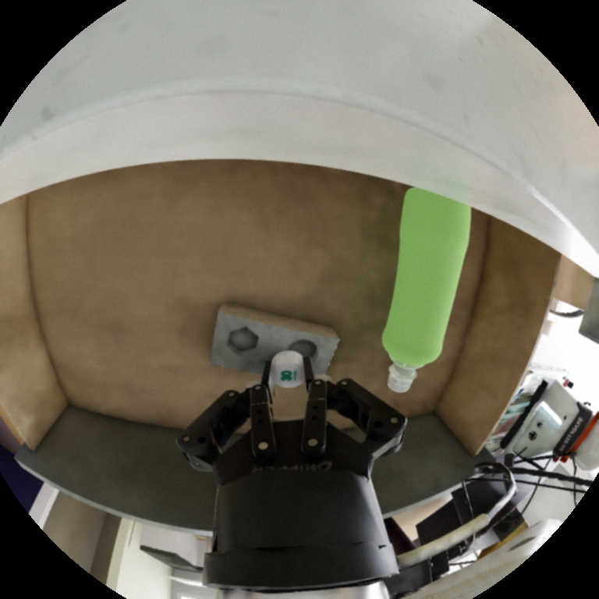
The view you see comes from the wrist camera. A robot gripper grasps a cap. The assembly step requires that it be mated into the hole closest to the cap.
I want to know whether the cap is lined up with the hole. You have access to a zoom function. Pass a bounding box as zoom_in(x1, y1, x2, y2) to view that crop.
zoom_in(230, 300, 350, 420)
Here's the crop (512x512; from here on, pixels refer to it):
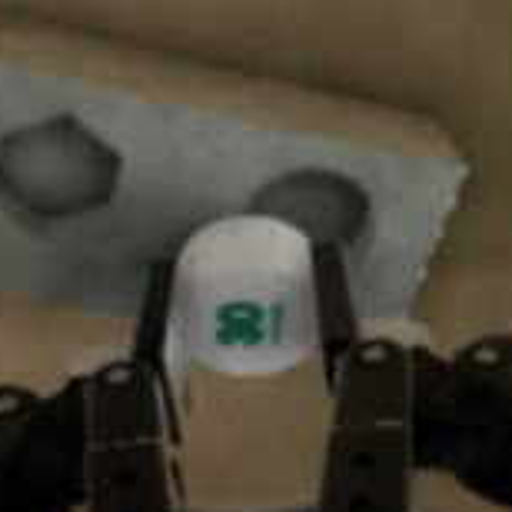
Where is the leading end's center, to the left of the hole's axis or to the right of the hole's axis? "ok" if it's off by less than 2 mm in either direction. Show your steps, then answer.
Leading end at [248, 273], hole at [306, 232]
Gap along the axis ≈ 8.7 mm
Pushed straight in, it lands at [243, 251]
Its miss has a component of 65.1 px to the left
Scale that way ≈ 4.65 px/mm
Offset = 65.1 / 4.65 = 14.0 mm
Answer: left
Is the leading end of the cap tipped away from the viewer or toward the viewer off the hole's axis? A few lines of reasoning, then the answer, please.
If it were straight, the cap would be seen about 34° from end-on
It's seen about 40° from end-on
Its back end leans 40 - 34 = 6° away from the viewer, so its leading end points toward the viewer
Answer: toward
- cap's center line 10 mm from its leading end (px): [250, 305]
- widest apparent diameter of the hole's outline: 145 px
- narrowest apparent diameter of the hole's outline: 122 px
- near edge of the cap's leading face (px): [232, 217]
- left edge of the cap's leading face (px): [178, 285]
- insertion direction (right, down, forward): [-0.15, -0.30, 0.94]
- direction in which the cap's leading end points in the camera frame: [-0.08, -0.41, 0.91]
